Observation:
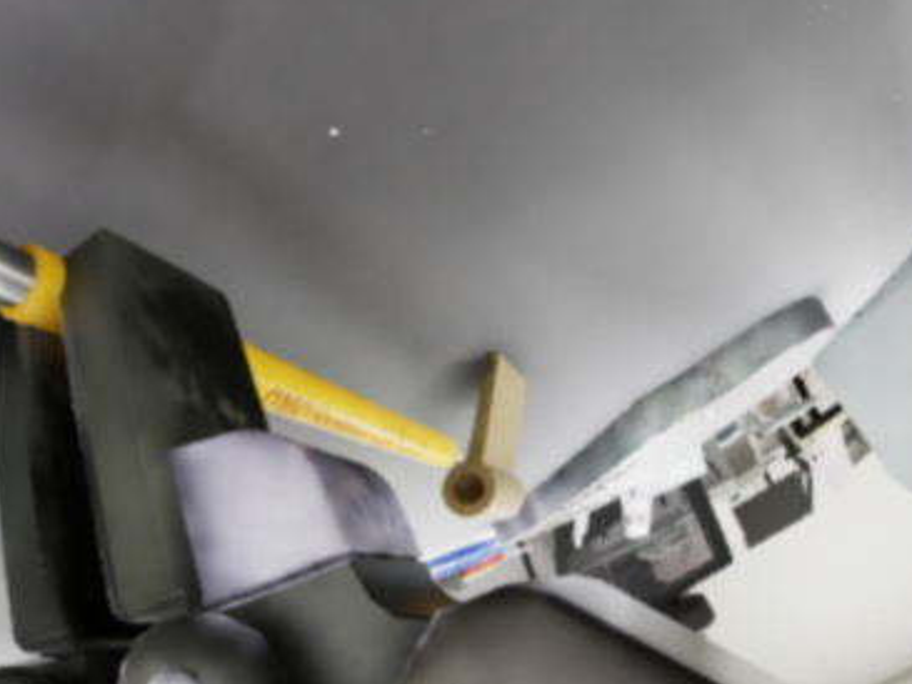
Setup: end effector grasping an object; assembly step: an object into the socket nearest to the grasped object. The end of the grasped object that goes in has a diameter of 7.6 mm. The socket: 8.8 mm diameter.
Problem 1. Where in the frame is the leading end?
(456, 456)
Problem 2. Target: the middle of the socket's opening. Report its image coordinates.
(468, 488)
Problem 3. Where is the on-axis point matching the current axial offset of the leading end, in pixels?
(459, 487)
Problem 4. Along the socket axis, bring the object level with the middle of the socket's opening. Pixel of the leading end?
(465, 459)
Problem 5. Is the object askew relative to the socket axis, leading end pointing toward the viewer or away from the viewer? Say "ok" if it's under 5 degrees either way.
ok
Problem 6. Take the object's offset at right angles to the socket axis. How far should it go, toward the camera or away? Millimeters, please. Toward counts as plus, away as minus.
+3.2 mm
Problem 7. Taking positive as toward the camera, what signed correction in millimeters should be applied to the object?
+3.2 mm
